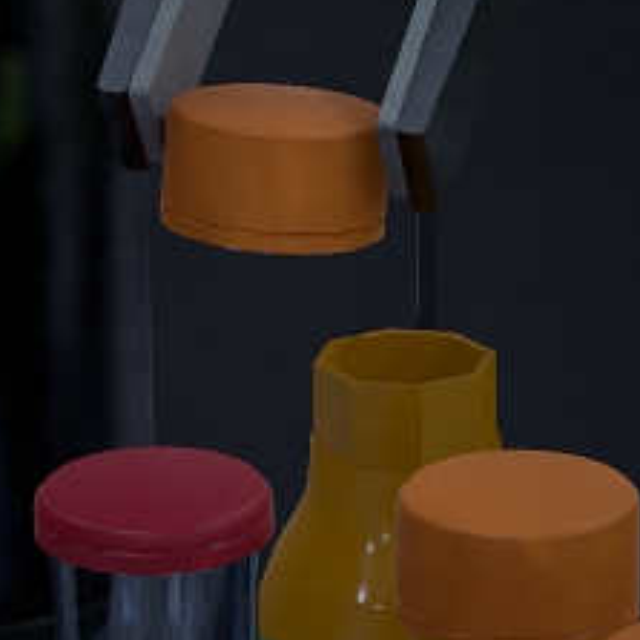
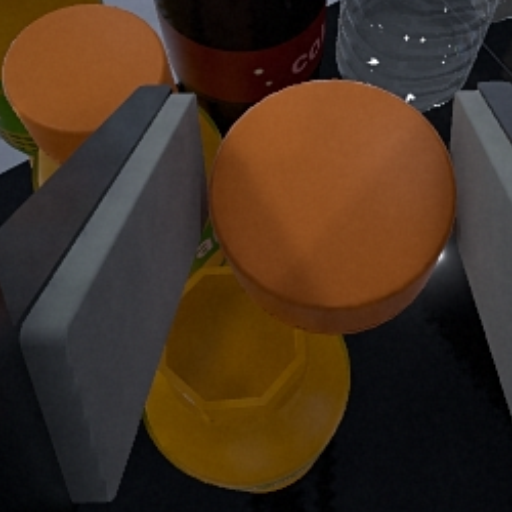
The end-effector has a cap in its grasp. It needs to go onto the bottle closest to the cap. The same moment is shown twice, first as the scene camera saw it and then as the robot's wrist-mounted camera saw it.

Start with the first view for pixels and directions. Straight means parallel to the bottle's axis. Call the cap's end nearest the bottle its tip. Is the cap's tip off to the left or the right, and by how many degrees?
The left, 5°
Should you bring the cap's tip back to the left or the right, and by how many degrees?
The right, 5°
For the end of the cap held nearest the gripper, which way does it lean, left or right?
right
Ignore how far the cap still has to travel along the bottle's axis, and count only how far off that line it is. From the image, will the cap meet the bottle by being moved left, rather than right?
No
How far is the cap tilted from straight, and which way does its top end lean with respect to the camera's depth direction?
3 degrees, top end away from the camera
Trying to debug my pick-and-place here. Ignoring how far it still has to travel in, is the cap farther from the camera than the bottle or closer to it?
Closer
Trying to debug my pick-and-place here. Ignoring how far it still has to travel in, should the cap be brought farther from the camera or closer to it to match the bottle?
Farther
